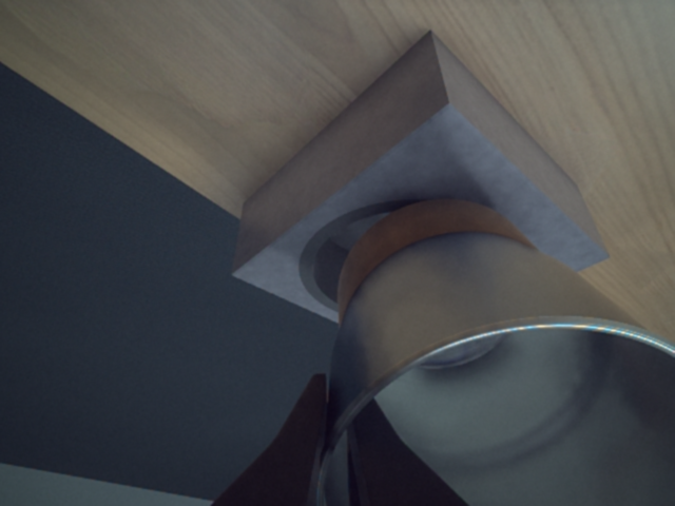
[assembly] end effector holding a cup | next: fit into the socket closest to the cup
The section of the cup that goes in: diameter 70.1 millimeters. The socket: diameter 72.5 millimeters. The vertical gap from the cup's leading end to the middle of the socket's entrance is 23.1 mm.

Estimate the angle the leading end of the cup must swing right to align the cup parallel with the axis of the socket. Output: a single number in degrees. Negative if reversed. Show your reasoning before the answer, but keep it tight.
Leading end at (436, 293)
50 mm back along its center line: (476, 387)
If it were straight, that would be at (460, 442)
The difference has a component of 18.9 px right
At about 3.84 px/mm, that's 18.9 / 3.84 = 4.9 mm
Its back end leans asin(4.9 / 50) = 6° that way, so its leading end points left
So: 6
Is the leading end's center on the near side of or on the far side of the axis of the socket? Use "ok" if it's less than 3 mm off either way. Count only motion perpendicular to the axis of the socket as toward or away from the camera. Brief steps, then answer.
Leading end at (436, 293), socket at (400, 271)
Gap along the axis ≈ 23.1 mm
Pushed straight in, it lands at (428, 242)
Its miss has a component of 24.7 px to the near side
Scale that way ≈ 1.51 px/mm
Offset = 24.7 / 1.51 = 16.4 mm
So: near side
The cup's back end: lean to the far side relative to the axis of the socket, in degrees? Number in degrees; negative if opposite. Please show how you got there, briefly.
If it were straight, the cup would be seen about 58° from end-on
It's seen about 30° from end-on
Its back end leans 58 - 30 = 28° to the near side, so its leading end points to the far side
So: -28
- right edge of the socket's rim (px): (491, 259)
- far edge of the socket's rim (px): (408, 314)
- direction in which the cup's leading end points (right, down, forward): [0.00, -0.39, 0.92]
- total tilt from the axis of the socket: 29°
